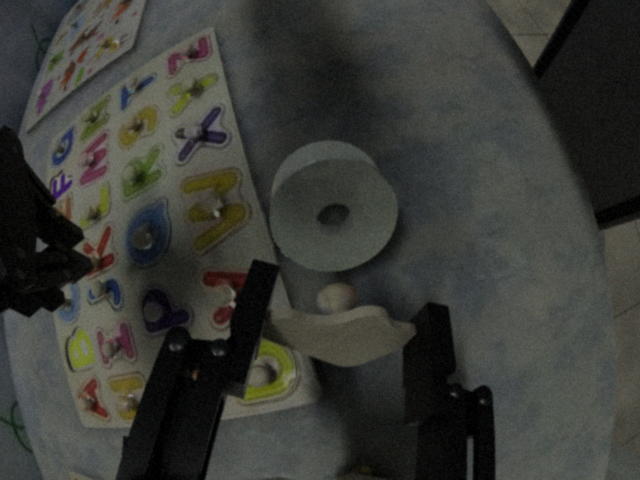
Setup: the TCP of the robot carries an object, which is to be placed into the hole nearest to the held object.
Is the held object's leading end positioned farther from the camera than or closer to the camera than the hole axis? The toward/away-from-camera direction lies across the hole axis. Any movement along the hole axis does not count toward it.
Farther
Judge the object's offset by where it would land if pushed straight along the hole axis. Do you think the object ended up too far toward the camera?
No
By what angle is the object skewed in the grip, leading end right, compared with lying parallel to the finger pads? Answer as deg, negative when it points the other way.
-12
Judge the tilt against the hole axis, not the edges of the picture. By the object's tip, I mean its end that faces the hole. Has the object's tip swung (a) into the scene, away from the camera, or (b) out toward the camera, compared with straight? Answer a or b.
b
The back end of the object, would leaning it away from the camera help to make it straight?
No
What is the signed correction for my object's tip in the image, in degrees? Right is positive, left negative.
-3°
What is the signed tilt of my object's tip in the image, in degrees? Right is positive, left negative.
3°
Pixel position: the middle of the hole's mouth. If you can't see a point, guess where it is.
[334, 220]
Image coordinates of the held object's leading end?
[336, 289]
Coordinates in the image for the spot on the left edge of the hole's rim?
[315, 224]
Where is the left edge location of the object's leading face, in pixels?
[318, 292]
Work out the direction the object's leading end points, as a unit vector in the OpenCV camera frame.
[-0.08, -0.71, 0.70]
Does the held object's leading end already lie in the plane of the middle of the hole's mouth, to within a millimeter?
No
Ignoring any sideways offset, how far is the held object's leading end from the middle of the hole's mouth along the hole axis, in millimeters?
34.3 mm
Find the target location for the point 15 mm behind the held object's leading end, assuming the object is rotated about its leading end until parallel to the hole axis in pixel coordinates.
[342, 326]
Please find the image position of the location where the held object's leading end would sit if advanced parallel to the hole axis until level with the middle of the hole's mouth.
[325, 231]
